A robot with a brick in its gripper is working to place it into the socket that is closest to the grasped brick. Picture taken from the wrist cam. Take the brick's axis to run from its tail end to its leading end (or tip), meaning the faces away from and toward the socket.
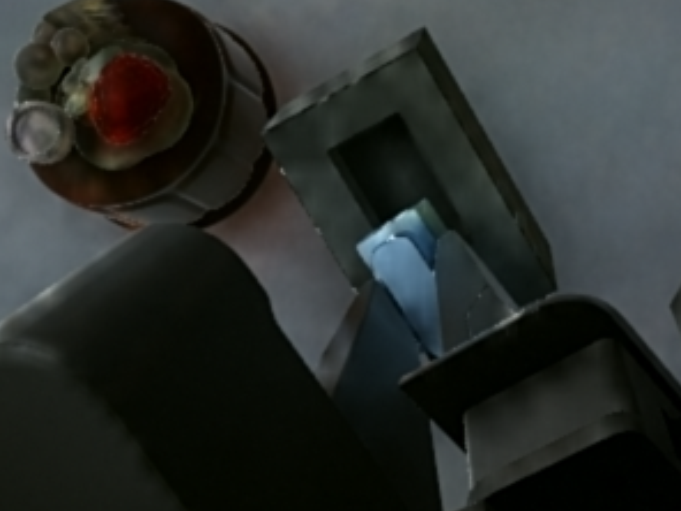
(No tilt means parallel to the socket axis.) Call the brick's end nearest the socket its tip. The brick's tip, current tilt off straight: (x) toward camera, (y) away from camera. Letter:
y

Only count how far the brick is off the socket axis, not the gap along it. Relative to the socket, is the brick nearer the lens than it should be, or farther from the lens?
Farther

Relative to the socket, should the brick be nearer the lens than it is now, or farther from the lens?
Nearer

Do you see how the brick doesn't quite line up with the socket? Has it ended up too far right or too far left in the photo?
It's ended up too far right.

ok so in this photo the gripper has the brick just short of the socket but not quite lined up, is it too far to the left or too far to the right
too far to the right

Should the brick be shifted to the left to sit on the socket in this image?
Yes

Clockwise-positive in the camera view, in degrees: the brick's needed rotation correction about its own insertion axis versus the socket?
6°

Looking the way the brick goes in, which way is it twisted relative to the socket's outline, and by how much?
Counterclockwise, 6°

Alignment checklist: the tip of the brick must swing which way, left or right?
left
